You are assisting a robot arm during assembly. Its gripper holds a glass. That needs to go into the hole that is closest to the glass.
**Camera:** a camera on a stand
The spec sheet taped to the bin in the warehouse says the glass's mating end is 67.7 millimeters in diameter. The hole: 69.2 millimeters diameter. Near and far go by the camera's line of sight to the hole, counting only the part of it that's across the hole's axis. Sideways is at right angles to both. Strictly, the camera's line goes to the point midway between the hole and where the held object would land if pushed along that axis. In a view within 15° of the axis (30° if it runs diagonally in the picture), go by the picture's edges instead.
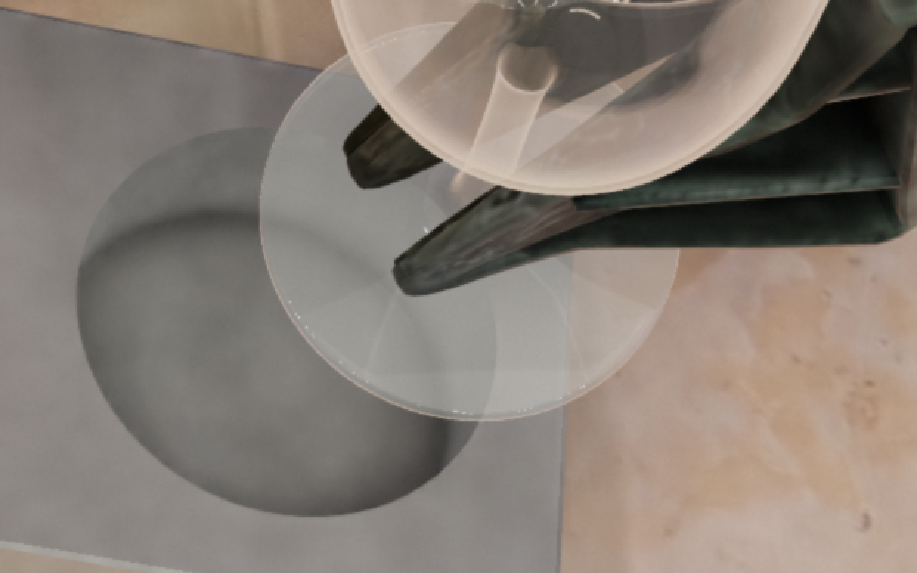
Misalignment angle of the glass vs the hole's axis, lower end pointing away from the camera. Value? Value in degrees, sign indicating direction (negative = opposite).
11

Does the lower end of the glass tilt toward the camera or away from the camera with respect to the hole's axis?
away

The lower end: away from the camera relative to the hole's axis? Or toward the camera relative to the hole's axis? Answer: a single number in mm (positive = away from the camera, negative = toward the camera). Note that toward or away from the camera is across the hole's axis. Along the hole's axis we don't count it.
25.8

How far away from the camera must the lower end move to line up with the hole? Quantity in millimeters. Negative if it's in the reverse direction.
-25.8

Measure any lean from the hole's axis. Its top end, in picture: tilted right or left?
left

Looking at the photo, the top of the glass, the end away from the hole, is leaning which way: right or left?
left

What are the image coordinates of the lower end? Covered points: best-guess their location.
[469, 221]

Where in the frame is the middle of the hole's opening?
[289, 318]

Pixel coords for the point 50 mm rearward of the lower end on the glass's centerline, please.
[515, 104]

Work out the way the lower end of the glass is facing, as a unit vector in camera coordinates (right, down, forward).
[-0.14, 0.33, 0.94]

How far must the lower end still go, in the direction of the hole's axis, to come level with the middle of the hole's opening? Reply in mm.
11.6 mm

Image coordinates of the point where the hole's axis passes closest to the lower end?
[307, 285]

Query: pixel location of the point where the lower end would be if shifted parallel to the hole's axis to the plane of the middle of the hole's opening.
[449, 254]
